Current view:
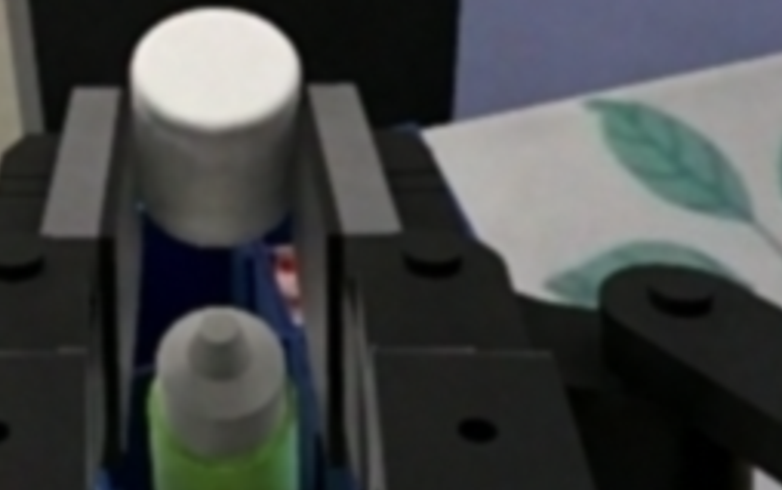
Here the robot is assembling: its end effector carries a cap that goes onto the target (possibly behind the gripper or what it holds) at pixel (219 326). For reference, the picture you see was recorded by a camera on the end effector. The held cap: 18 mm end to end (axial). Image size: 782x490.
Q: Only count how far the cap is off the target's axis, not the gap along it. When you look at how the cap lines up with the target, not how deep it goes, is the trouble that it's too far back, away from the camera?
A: Yes
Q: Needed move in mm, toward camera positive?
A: 4 mm
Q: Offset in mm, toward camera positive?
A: -4 mm
